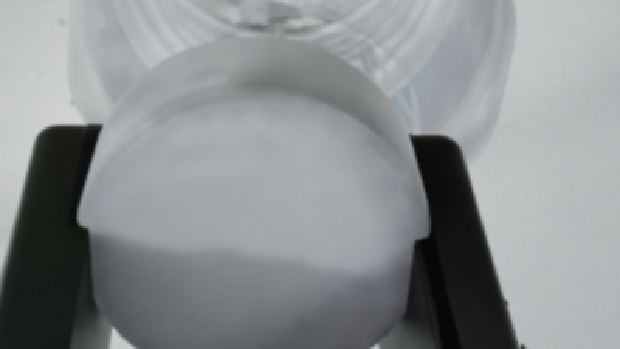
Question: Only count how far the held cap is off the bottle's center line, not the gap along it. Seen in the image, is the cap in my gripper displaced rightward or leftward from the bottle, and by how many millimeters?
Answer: Leftward, 4 mm
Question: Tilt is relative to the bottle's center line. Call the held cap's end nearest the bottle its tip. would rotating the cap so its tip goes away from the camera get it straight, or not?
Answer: yes
